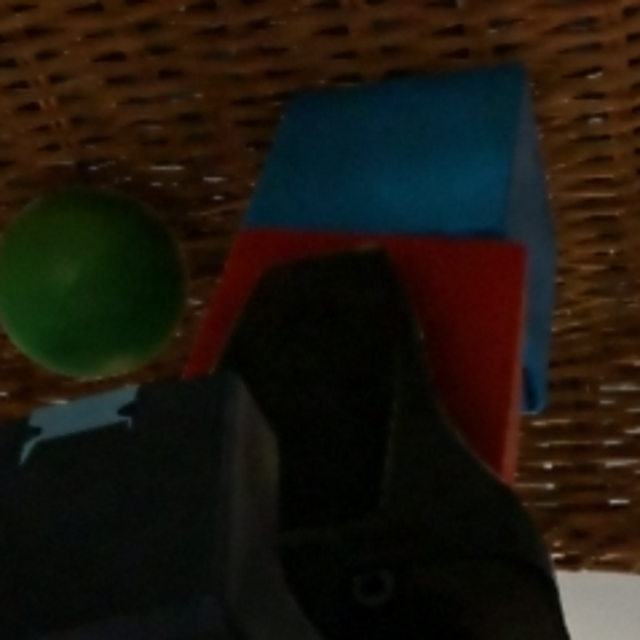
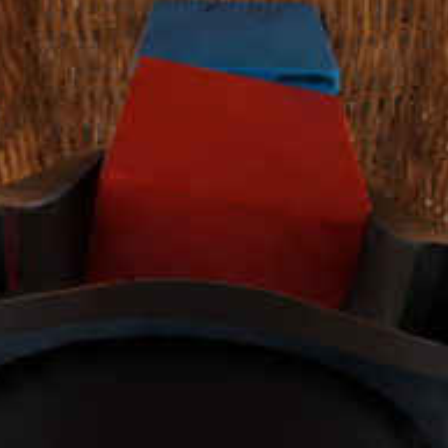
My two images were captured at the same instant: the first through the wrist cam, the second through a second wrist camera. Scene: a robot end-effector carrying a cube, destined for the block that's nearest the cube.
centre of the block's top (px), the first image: (396, 338)
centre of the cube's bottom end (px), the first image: (390, 331)
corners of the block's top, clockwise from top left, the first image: (226, 251), (504, 224), (547, 415), (314, 425)
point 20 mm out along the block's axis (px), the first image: (379, 421)
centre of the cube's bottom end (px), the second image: (218, 160)
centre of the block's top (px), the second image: (231, 158)
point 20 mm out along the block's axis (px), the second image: (231, 205)
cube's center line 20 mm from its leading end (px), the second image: (216, 208)
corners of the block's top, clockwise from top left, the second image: (129, 64), (341, 71), (318, 236), (136, 230)
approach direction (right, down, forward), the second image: [0.11, -0.45, 0.89]
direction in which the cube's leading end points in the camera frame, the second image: [0.11, -0.45, 0.89]
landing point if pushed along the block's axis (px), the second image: (218, 157)
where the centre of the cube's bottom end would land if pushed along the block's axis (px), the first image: (392, 326)
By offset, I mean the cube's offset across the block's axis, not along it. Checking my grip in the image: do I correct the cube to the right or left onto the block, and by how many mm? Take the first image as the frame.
Right, 1.2 mm
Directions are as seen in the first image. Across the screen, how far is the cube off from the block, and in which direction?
1.2 mm to the left
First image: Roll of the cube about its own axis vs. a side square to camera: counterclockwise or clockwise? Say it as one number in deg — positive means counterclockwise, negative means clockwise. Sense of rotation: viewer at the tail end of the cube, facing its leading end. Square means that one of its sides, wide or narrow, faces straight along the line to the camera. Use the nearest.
+13
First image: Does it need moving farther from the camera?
Yes.
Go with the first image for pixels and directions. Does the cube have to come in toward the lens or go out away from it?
out
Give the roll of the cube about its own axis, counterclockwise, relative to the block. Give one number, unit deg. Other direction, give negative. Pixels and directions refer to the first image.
-11
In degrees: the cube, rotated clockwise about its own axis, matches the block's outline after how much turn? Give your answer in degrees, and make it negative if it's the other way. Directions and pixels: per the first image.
-11
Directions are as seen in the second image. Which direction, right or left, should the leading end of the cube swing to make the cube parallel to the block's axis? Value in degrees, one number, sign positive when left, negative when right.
0
